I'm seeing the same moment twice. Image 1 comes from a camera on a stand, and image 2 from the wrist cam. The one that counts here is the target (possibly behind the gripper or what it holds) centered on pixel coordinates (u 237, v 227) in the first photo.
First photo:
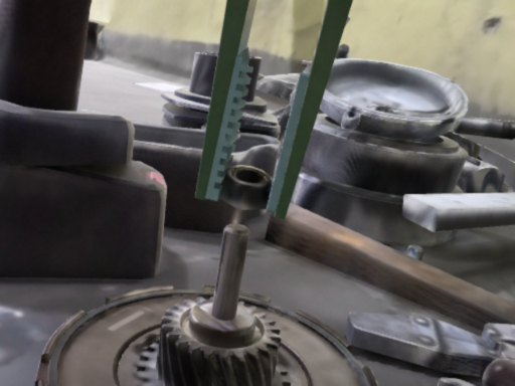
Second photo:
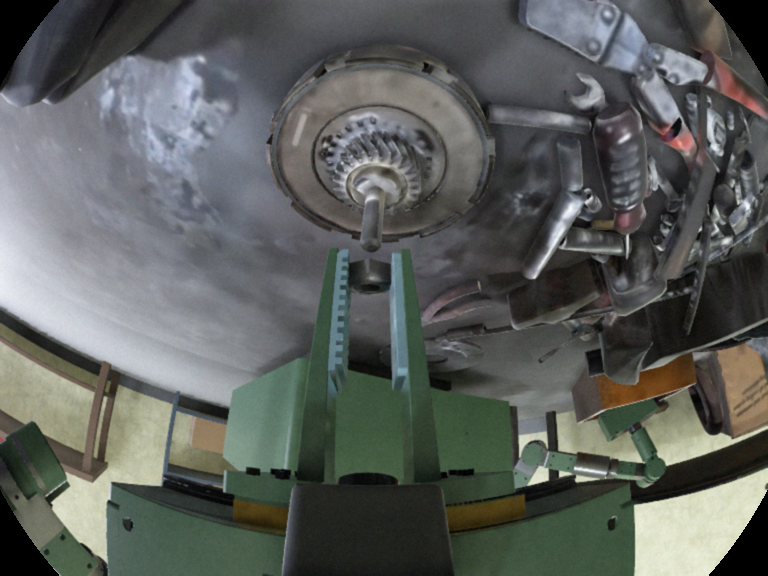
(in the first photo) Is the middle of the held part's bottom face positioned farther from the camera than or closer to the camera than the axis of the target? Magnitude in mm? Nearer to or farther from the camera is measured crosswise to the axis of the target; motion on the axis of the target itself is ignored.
Farther, 0.5 mm

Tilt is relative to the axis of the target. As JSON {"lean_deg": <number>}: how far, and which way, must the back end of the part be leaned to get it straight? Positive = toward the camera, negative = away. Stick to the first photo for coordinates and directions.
{"lean_deg": -11}

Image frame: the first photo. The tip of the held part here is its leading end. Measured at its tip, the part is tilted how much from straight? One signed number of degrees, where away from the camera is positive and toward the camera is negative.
+11°
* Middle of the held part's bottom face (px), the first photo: [244, 197]
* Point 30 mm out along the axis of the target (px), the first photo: [250, 144]
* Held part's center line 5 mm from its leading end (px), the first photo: [246, 184]
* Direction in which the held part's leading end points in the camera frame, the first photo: [-0.20, 0.87, 0.46]
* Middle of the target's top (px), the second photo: [370, 247]
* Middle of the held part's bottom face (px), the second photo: [369, 268]
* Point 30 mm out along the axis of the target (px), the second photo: [363, 312]
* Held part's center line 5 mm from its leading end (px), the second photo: [369, 280]
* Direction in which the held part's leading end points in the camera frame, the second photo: [-0.01, -0.94, 0.33]
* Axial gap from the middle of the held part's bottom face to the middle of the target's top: 11.2 mm
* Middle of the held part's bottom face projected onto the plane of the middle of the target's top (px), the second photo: [371, 246]
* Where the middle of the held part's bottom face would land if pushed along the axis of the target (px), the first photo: [239, 227]

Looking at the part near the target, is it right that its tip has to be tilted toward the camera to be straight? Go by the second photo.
No

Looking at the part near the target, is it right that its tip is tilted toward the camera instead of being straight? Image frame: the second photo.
Yes
